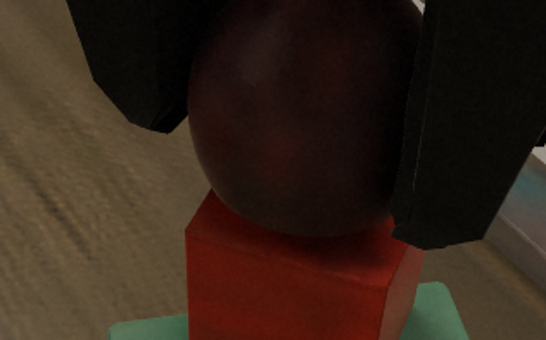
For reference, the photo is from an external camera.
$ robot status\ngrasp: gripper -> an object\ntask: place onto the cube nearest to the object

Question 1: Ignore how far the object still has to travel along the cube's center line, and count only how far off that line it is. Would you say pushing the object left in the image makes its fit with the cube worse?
Yes
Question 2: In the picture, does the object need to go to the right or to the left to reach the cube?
It needs to go to the right.
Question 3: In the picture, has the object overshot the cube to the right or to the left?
It has overshot to the left.
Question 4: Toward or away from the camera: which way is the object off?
Toward the camera
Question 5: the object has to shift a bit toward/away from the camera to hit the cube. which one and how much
away, 1.0 mm
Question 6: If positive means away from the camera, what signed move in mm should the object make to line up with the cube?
+1.0 mm
